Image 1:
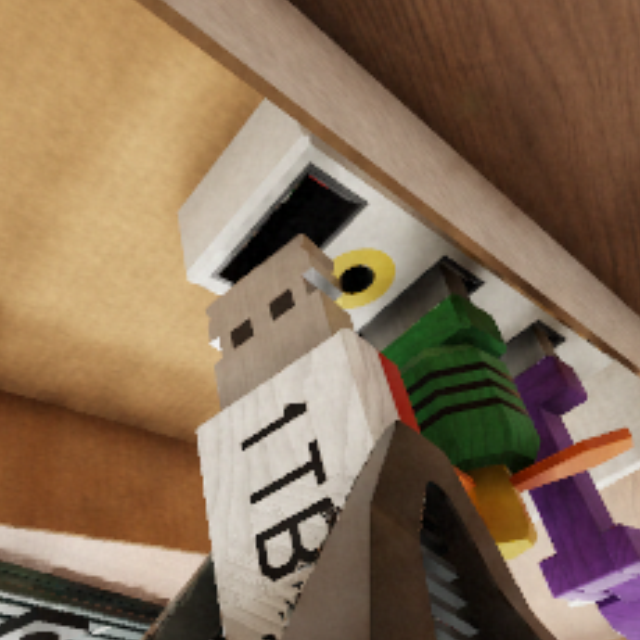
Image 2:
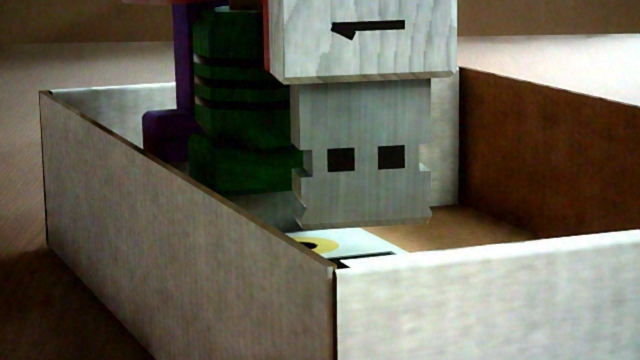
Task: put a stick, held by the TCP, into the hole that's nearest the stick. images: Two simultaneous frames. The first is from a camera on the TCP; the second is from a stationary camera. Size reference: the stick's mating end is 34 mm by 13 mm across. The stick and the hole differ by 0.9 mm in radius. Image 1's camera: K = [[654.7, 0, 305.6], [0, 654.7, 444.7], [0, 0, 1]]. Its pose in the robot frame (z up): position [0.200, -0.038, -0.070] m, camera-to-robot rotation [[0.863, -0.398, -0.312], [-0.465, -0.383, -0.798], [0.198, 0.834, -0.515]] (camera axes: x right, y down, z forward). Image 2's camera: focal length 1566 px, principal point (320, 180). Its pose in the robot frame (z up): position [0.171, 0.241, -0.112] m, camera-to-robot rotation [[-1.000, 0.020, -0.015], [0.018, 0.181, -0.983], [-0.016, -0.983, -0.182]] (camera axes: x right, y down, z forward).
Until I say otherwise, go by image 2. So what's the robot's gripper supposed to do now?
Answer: Twist the stick 10° counterclockwise, as seen from its tail end. Shift the stick 7.7 mm left and 2.2 mm farther from the camera. Then slide it straight in.
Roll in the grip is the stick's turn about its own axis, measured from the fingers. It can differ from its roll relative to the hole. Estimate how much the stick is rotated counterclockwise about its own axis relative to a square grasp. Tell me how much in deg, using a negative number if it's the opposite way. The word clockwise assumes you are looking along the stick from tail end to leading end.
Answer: -10
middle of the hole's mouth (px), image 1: (287, 241)
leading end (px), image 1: (266, 280)
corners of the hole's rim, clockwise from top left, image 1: (310, 171), (360, 205), (268, 298), (218, 274)
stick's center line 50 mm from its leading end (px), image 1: (303, 437)
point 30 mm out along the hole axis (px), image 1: (309, 322)
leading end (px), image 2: (361, 222)
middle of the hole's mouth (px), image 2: (332, 267)
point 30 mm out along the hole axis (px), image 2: (330, 154)
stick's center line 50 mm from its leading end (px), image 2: (359, 29)
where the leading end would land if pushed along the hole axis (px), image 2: (362, 269)
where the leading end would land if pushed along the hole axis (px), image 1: (259, 249)
